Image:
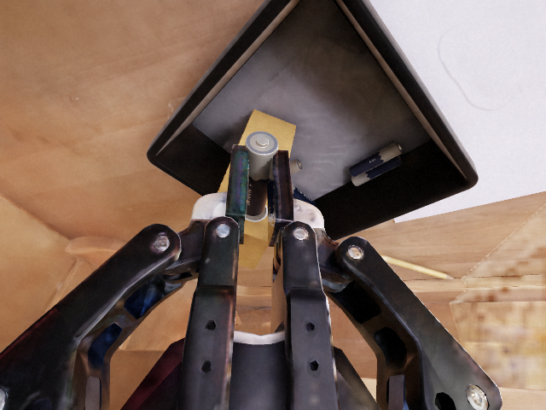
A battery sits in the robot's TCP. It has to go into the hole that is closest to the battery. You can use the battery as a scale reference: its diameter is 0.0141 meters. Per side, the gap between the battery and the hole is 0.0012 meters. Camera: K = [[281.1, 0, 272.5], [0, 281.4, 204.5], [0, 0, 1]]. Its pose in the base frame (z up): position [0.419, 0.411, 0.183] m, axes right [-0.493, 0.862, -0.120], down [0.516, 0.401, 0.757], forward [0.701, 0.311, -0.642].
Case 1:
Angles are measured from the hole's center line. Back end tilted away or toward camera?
toward
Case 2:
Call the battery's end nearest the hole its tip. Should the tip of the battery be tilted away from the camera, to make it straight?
No
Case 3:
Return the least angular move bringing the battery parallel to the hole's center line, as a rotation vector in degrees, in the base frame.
[1, -6, -9]
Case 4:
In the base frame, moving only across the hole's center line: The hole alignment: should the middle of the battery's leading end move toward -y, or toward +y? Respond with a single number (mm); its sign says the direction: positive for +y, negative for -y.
0.5
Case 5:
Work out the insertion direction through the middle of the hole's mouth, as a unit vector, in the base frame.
[0.98, 0.21, 0.00]
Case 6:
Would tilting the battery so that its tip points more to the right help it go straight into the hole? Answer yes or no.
no
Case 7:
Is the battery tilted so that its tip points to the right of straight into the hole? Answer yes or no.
yes
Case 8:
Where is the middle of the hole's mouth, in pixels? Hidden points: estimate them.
[252, 208]
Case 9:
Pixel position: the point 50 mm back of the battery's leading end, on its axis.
[262, 140]
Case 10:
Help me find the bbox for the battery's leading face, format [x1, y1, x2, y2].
[240, 195, 265, 216]
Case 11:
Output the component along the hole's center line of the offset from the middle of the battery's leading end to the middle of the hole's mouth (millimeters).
2.4 mm
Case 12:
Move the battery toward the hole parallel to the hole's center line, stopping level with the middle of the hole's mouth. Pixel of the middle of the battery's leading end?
[251, 208]
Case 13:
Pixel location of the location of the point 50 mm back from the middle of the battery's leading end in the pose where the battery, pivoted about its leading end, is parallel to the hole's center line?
[281, 137]
